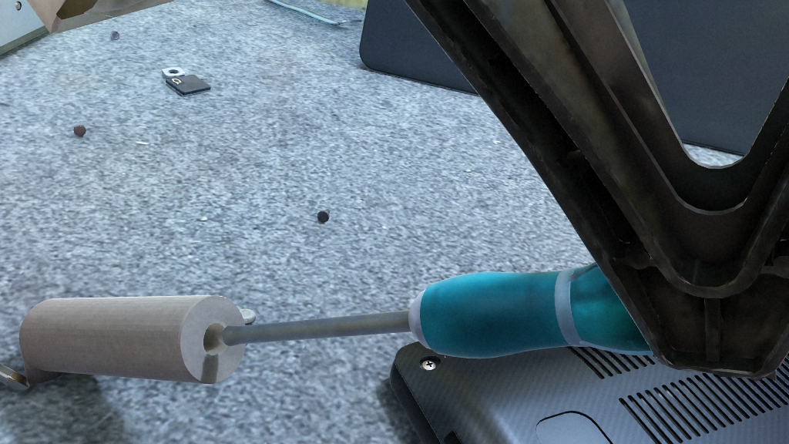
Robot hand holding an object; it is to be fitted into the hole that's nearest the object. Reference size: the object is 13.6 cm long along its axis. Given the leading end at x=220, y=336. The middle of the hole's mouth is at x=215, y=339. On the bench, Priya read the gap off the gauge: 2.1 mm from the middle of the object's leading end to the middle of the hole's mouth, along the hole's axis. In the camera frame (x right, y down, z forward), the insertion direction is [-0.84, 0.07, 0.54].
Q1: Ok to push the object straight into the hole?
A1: Not yet. Tilt the object's back end 5 deg toward the bottom of the picture and 2 deg away from the viewer, pivoting on its leading end. Then slide it straight in.
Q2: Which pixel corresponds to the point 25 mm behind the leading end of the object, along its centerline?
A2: x=308, y=327
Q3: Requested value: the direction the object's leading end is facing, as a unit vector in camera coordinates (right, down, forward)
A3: [-0.81, 0.16, 0.56]
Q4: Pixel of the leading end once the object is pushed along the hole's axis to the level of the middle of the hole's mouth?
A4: x=213, y=336
